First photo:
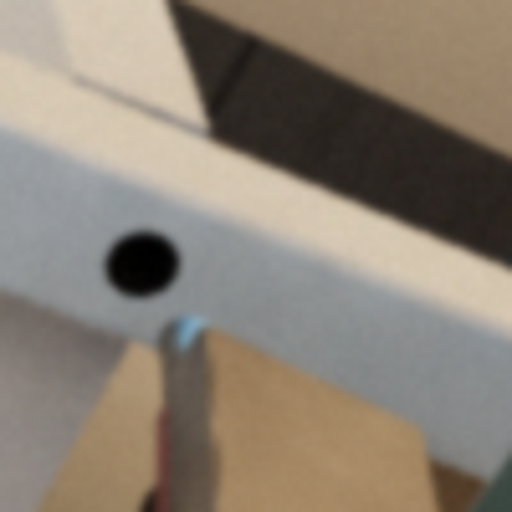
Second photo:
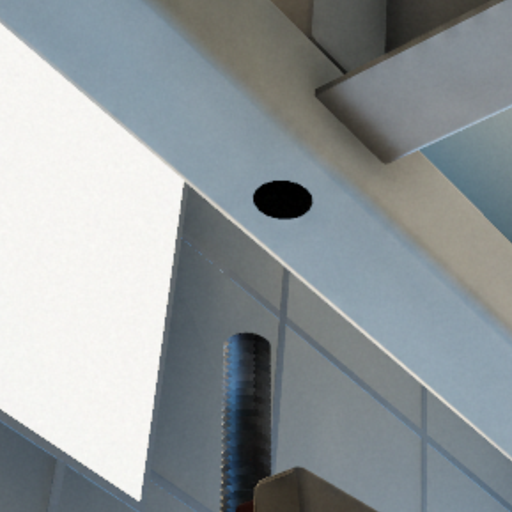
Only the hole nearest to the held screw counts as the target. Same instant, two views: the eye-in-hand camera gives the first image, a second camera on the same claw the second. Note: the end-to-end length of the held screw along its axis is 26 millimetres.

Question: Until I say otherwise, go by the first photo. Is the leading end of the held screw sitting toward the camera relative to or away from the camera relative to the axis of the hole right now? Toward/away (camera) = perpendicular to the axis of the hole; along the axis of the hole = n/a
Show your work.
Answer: The first photo: leading end at (188, 338), hole at (142, 264)
The second photo: leading end at (247, 342), hole at (282, 199)
Let g be the gap along the axis, d the offset away from the first photo's camera, and s the offset to the right in the first photo
s ≈ 2.0 mm
In the first photo it looks 6.6 mm out along the axis: 0.49 g + 0.87 d - 0.01 s = 6.6
In the second photo it looks 14.5 mm out along the axis: 0.76 g - 0.65 d - 0.09 s = 14.5
Solving: g = 17.4 mm, d = -2.2 mm
So: toward
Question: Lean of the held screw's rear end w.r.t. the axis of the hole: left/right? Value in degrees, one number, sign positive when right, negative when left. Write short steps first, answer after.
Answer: Leading end at (188, 338)
10 mm back along its center line: (196, 406)
If it were straight, that would be at (206, 404)
The difference has a component of 10.5 px left
At about 13.26 px/mm, that's 10.5 / 13.26 = 0.8 mm
Its rear end leans asin(0.8 / 10) = 5° that way, so its leading end points right
So: -5
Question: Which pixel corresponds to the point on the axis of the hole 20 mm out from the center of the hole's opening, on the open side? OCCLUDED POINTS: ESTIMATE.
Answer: (174, 385)
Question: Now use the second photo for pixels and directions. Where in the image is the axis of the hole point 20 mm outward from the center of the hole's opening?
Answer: (269, 353)
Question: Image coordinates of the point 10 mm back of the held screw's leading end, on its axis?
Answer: (246, 428)
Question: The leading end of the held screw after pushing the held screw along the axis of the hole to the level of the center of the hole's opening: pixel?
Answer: (260, 210)
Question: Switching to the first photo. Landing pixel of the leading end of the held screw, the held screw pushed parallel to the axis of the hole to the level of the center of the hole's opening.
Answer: (158, 235)
